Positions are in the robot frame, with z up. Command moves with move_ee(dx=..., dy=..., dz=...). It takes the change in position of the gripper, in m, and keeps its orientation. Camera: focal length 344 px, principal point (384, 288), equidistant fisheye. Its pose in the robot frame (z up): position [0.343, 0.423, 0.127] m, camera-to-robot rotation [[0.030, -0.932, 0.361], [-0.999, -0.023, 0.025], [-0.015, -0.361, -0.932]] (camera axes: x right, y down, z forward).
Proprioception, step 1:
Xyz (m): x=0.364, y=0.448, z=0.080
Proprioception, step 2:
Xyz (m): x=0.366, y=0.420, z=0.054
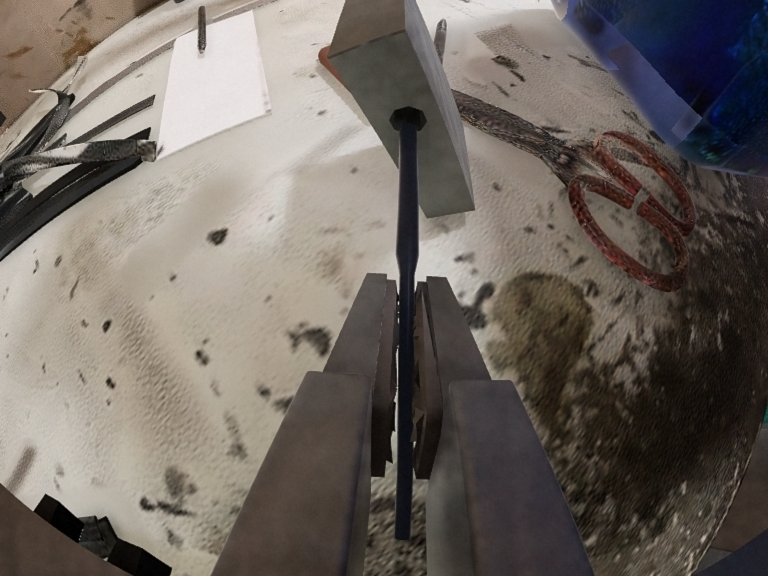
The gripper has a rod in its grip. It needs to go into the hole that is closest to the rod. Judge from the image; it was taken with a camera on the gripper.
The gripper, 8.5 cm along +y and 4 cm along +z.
move_ee(dx=0.000, dy=0.085, dz=0.040)
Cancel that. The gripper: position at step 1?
x=0.364, y=0.448, z=0.080
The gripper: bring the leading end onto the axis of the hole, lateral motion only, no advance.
move_ee(dx=0.000, dy=0.000, dz=0.002)
